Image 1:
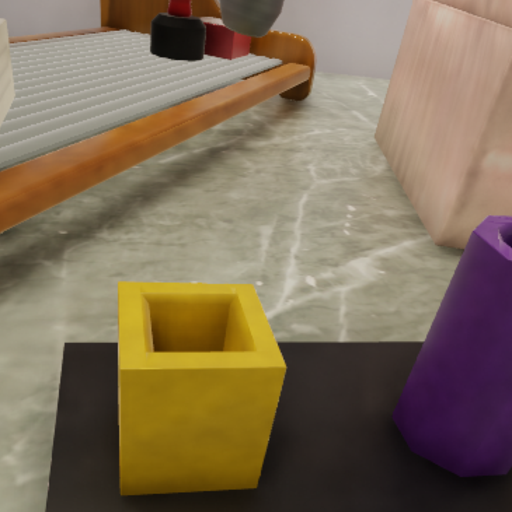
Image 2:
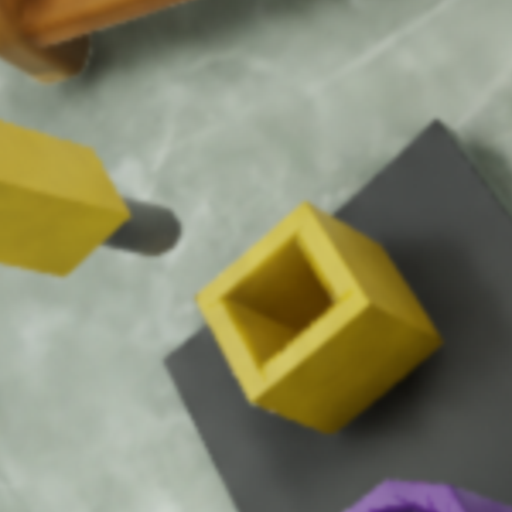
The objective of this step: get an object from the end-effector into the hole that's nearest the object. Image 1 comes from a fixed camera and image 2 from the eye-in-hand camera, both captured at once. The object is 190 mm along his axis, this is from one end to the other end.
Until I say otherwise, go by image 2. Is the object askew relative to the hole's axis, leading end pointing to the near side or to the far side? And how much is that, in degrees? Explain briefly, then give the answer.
If it were straight, the object would be seen about 39° from end-on
It's seen about 38° from end-on
Its tail end leans 39 - 38 = 1° to the near side, so its leading end points to the far side
Answer: far side, 1 deg
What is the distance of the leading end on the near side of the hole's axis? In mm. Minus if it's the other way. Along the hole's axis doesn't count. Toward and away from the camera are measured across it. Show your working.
Image 2: leading end at x=167, y=233, hole at x=278, y=300
Image 1: leading end at x=243, y=30, hole at x=195, y=320
Let g be the gap along the axis, d the offset away from image 2's camera, and s the offset downward in image 2
s ≈ -1.3 mm
In image 2 it looks 20.9 mm out along the axis: 0.57 g + 0.82 d = 20.9
In image 1 it looks 37.1 mm out along the axis: 0.84 g - 0.32 d - 0.45 s = 37.1
Solving: g = 42.0 mm, d = -3.7 mm
Answer: 3.7
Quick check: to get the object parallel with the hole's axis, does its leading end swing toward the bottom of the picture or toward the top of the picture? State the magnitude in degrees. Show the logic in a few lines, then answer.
Leading end at x=167, y=233
30 mm back along its center line: x=44, y=204
If it were straight, that would be at x=54, y=173
The difference has a component of 31.5 px toward the bottom of the picture
At about 7.13 px/mm, that's 31.5 / 7.13 = 4.4 mm
Its tail end leans asin(4.4 / 30) = 8° that way, so its leading end points toward the top of the picture
Answer: down, 8 deg
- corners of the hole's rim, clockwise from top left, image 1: x=143, y=293, x=235, y=295, x=253, y=349, x=148, y=350
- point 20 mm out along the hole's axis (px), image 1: x=207, y=207
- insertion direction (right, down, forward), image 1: [-0.11, 0.78, 0.62]
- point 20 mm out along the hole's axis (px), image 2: x=219, y=270
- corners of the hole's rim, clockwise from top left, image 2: x=222, y=298, x=295, y=234, x=337, y=302, x=260, y=367
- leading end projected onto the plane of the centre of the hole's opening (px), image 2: x=298, y=301
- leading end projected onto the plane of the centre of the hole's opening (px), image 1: x=210, y=311
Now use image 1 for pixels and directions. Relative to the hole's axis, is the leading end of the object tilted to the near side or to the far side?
far side
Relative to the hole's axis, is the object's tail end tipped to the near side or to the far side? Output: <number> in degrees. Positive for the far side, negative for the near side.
-6
